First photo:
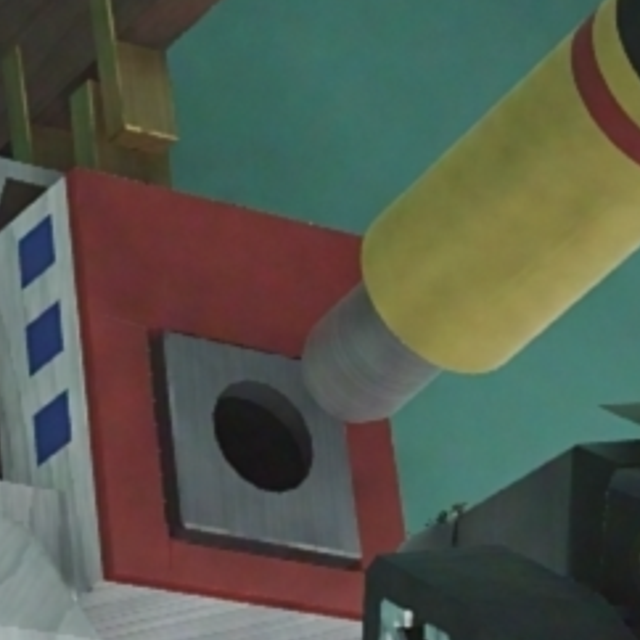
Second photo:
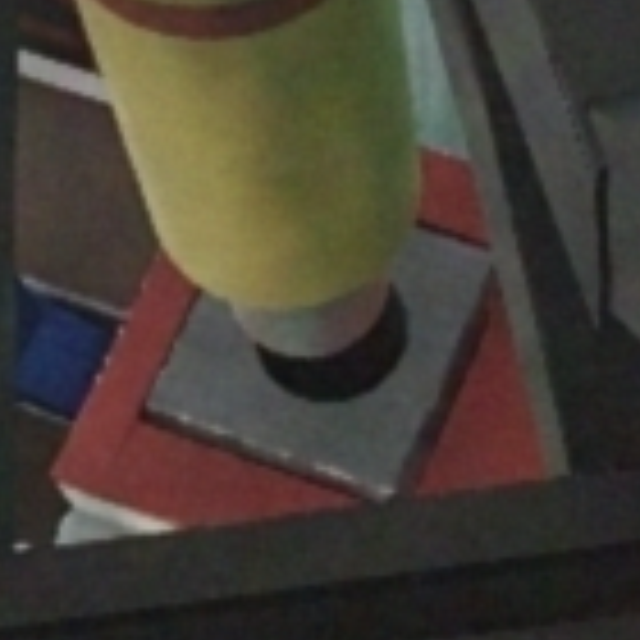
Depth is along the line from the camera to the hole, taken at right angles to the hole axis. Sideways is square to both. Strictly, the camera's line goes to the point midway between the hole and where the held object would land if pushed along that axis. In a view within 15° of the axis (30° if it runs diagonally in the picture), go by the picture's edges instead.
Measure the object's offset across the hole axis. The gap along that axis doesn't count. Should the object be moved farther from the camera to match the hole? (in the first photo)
No

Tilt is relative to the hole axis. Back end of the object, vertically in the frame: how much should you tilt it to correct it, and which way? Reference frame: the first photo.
5°, down
